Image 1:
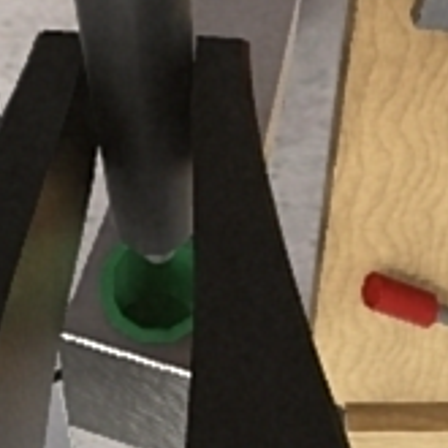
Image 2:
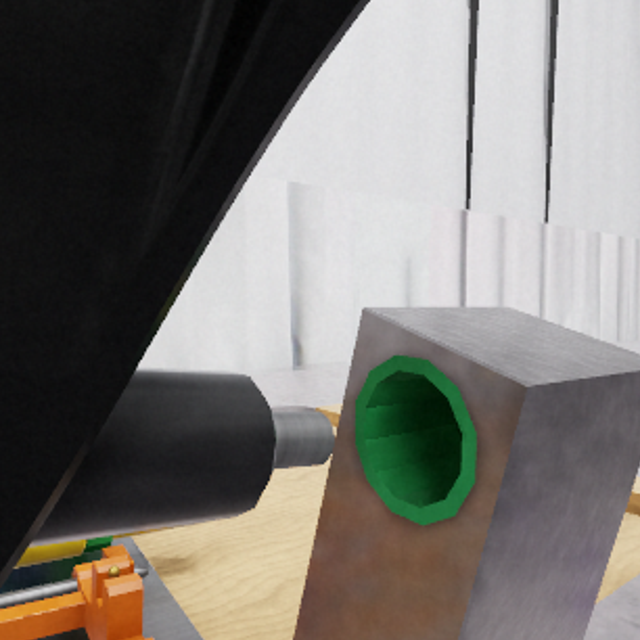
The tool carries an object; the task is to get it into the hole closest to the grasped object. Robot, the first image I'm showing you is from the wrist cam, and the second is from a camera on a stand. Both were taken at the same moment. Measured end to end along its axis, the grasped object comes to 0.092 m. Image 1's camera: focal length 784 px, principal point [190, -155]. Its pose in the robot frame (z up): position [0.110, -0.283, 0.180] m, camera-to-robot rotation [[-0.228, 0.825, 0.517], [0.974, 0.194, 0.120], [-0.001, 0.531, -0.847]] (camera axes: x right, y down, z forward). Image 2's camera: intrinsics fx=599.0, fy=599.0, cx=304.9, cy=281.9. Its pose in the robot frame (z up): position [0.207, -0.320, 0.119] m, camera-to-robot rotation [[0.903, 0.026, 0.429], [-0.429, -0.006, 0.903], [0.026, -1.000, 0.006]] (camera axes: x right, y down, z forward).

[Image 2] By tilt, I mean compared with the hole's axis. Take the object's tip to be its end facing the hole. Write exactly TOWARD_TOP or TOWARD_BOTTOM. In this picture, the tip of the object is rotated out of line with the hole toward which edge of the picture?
TOWARD_BOTTOM

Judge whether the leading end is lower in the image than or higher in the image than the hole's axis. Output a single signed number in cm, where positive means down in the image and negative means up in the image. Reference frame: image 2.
-0.2

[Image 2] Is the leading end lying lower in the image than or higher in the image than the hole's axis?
Higher

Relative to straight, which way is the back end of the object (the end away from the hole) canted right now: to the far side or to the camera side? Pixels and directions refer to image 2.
Camera side

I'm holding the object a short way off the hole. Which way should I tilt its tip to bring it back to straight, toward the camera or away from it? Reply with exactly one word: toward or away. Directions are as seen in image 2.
toward
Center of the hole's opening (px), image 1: [157, 281]
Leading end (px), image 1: [158, 245]
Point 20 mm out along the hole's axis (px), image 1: [158, 217]
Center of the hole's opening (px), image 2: [409, 437]
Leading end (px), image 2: [318, 438]
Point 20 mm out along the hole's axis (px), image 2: [281, 461]
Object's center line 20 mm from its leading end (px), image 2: [158, 445]
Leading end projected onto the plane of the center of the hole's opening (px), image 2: [408, 423]
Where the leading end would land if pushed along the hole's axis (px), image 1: [158, 292]
